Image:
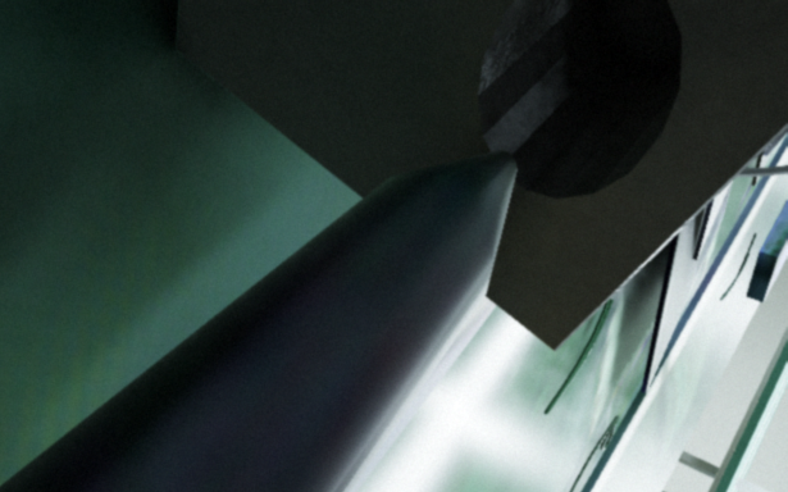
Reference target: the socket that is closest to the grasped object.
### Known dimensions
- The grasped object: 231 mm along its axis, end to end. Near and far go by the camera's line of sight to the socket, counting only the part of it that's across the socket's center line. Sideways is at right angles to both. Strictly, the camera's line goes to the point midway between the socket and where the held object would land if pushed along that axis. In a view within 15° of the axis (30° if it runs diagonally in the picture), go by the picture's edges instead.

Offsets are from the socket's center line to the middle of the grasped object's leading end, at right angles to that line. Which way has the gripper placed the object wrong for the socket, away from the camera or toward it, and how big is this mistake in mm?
Away from the camera, 14.0 mm.
